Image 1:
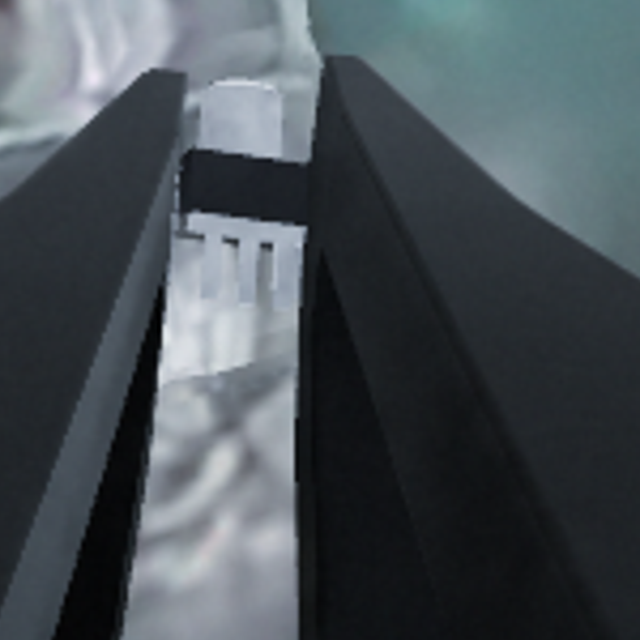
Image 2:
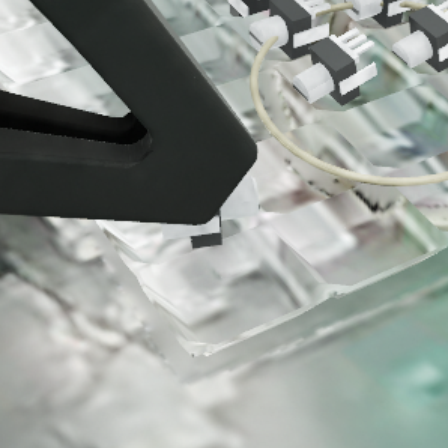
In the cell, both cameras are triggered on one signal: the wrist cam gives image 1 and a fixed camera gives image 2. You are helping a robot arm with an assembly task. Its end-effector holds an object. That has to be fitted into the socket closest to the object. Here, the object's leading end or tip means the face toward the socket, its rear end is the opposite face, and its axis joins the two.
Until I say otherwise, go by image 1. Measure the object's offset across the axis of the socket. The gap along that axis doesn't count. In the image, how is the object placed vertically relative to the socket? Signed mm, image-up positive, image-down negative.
-3.3 mm
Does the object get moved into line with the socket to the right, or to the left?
right
